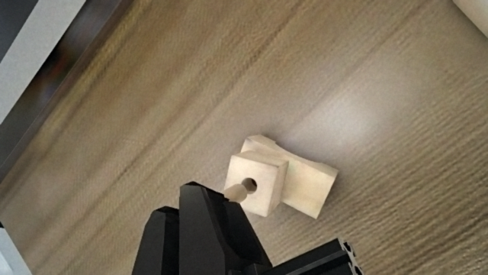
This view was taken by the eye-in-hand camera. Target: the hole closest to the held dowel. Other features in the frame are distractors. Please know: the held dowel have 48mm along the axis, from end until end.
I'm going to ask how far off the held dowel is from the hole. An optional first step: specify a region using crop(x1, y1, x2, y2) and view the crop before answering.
crop(200, 130, 300, 230)
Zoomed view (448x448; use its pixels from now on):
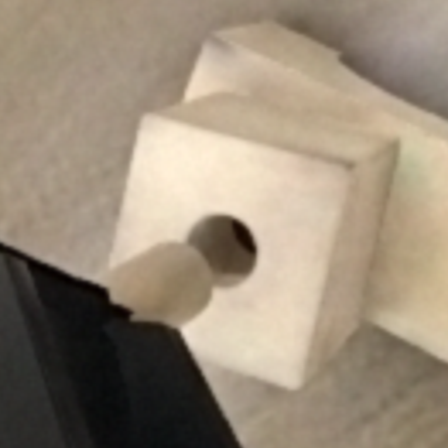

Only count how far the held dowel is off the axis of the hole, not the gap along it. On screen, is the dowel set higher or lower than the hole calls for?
higher

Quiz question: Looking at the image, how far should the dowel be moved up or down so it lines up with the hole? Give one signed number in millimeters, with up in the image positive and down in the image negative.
-1 mm
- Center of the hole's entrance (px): (220, 251)
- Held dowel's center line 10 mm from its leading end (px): (142, 301)
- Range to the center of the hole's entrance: 18.6 cm
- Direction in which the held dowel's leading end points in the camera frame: [0.36, -0.07, 0.93]
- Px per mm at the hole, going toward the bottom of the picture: 7.7
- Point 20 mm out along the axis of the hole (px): (162, 287)
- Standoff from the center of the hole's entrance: 2.2 cm
